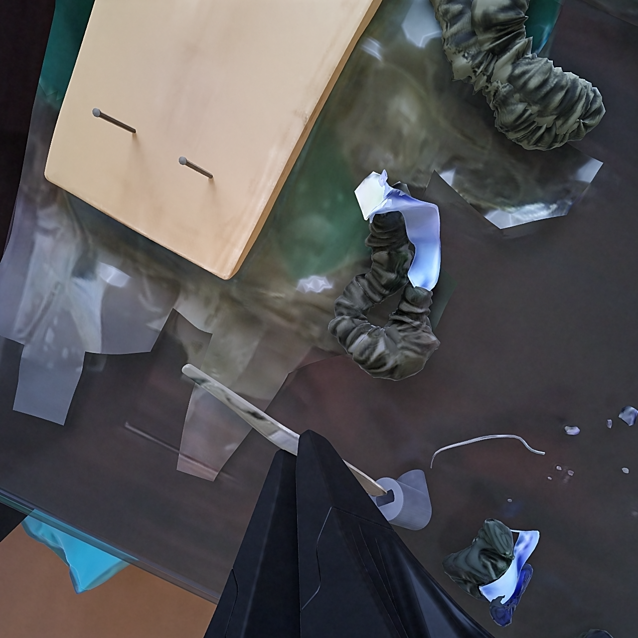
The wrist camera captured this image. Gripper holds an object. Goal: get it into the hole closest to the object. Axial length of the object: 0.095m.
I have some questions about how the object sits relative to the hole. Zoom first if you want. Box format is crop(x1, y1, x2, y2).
crop(330, 450, 430, 550)
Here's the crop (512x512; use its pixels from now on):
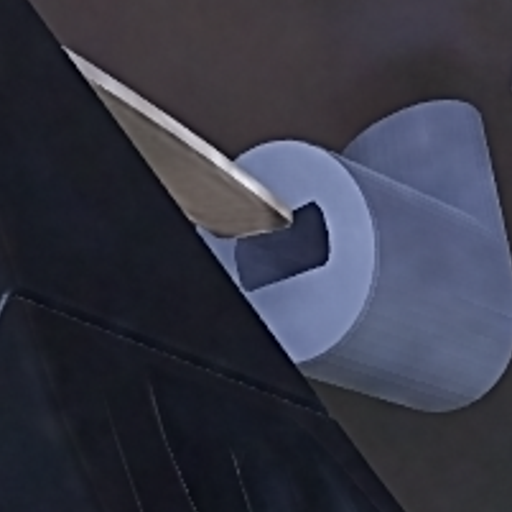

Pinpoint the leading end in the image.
(267, 227)

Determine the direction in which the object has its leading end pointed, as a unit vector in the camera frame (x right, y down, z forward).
[0.62, 0.58, 0.53]

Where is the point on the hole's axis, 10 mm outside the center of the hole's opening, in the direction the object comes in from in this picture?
(217, 225)

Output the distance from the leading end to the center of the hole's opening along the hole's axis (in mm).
13 mm

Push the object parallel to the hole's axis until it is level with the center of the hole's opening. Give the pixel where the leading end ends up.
(346, 258)

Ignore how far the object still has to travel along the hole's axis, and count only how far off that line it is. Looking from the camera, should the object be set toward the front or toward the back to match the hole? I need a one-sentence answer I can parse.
It should be set toward the back.

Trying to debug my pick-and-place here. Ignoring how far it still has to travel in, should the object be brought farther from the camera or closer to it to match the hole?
Farther

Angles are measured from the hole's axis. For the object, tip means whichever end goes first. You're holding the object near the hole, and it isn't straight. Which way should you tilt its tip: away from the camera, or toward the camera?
away
